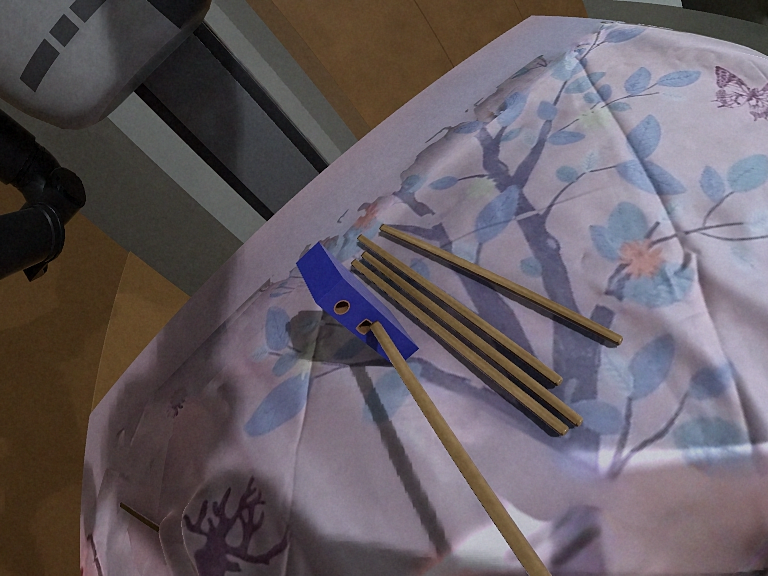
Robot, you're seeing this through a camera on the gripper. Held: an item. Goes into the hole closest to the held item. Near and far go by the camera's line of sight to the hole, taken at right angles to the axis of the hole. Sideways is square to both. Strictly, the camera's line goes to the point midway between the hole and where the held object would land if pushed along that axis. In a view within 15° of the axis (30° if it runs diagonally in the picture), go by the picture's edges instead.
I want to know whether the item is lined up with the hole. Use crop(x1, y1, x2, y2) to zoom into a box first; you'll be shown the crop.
crop(310, 280, 410, 380)
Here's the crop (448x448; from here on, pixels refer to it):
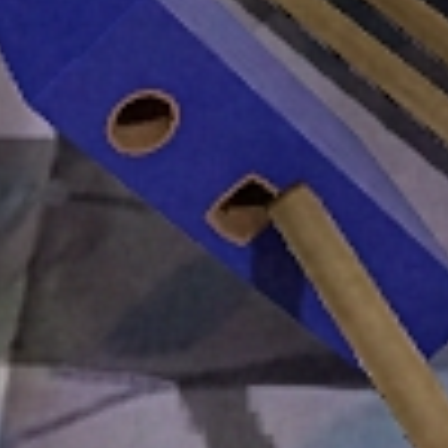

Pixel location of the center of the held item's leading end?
x=291, y=202

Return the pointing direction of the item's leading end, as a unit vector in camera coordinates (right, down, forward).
[-0.36, -0.47, 0.81]

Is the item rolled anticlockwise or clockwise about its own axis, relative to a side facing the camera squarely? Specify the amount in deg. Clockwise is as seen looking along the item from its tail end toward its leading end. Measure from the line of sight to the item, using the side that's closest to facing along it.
Unclear from this view: somewhere between 6.0 deg clockwise and 24.0 deg anticlockwise. A closer look or another angle would help.

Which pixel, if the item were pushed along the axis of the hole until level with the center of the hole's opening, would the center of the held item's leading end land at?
x=282, y=189

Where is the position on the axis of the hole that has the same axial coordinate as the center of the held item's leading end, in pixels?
x=255, y=223

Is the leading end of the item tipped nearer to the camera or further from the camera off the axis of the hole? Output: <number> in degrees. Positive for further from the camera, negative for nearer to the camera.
4.4

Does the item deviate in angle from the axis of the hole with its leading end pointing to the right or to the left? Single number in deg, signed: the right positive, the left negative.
1.4

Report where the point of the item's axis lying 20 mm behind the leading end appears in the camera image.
x=354, y=301

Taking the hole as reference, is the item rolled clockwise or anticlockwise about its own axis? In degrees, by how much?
Unclear from this view: somewhere between 31.0 deg clockwise and 1.0 deg clockwise. A closer look or another angle would help.
